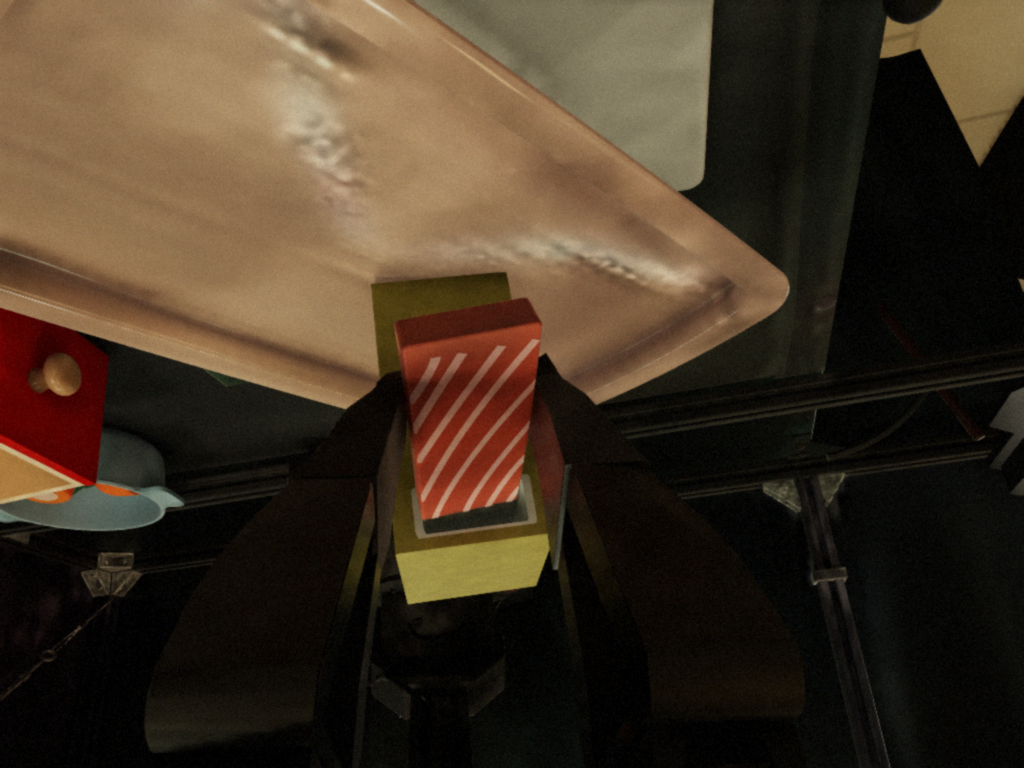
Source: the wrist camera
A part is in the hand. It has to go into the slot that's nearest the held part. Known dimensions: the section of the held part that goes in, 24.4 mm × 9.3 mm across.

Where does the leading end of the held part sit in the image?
[466, 495]

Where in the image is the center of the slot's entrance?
[473, 505]

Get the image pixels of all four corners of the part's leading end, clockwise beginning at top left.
[415, 490], [508, 470], [517, 500], [422, 522]

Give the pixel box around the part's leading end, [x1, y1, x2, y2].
[415, 470, 517, 522]

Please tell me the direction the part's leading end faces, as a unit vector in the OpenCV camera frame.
[-0.05, 0.50, 0.87]

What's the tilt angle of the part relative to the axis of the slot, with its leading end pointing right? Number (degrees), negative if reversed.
0

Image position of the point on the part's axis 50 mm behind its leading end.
[467, 400]

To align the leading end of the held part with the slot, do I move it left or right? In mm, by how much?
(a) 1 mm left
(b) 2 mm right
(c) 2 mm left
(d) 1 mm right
b

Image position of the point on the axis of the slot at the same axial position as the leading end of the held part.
[474, 501]

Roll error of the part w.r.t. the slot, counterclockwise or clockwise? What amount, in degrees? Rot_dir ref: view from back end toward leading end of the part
counterclockwise, 6 deg

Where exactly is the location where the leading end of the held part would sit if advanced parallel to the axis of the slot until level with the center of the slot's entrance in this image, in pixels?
[466, 499]

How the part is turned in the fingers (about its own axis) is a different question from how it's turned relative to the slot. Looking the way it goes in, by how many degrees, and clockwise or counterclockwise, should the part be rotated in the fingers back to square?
It should be rotated 12° clockwise back to square.

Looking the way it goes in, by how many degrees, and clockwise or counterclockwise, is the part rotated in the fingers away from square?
It's rotated 12° counterclockwise away from square.

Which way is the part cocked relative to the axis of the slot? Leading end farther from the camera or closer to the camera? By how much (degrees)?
closer, 2 deg

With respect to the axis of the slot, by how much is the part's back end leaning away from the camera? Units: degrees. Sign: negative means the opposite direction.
2

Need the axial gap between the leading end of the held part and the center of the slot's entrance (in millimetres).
3 mm

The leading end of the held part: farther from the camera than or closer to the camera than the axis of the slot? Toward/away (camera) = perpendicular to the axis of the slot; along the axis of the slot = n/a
farther

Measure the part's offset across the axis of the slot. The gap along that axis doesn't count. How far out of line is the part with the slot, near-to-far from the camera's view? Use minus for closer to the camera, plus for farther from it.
+2 mm

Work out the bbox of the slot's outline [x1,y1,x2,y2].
[419, 477, 529, 534]

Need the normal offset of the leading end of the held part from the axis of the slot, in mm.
3 mm
